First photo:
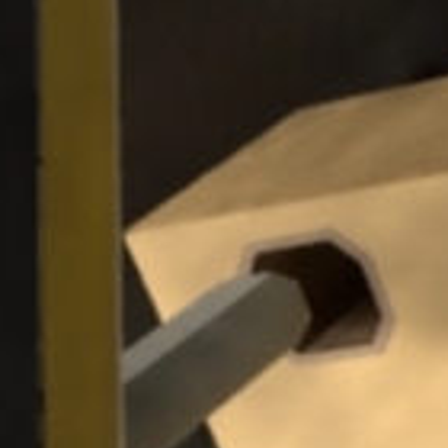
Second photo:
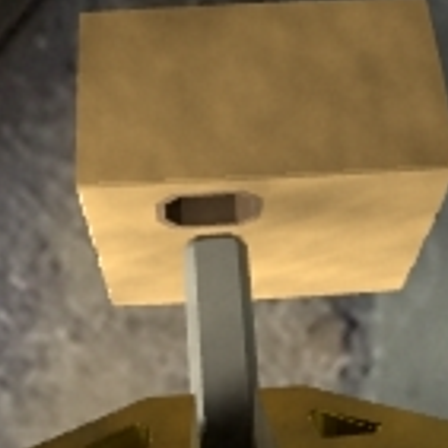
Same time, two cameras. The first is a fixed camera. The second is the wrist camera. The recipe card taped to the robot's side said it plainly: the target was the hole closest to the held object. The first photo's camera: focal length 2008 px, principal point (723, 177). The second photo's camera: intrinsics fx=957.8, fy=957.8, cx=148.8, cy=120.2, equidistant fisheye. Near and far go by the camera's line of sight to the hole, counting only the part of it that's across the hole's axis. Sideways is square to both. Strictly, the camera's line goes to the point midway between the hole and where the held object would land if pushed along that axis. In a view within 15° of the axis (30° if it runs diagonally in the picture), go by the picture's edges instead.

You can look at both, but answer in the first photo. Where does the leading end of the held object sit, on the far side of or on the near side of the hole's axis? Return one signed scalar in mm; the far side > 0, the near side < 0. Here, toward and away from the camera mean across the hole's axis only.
-1.2
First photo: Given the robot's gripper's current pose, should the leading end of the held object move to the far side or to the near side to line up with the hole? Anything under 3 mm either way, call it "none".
none
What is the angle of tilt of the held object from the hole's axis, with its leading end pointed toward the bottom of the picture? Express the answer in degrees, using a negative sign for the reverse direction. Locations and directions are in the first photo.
1
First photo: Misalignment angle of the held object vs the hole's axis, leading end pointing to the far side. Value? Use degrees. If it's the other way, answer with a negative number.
1
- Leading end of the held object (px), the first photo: (273, 301)
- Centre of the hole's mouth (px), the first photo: (314, 298)
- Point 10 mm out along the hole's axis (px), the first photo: (234, 367)
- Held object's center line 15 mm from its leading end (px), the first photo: (140, 404)
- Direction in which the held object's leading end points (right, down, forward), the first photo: [0.37, -0.37, 0.85]
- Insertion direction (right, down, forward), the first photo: [0.37, -0.40, 0.84]
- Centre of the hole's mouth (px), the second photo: (209, 210)
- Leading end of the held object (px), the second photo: (214, 238)
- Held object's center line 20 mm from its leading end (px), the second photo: (225, 409)
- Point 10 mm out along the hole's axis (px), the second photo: (213, 291)
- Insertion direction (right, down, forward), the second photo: [-0.02, -0.86, 0.51]
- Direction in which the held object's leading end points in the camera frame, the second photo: [-0.03, -0.84, 0.54]
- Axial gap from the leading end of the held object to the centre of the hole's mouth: 4.4 mm
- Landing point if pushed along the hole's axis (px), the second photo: (212, 203)
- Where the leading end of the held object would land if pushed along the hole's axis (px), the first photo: (308, 273)
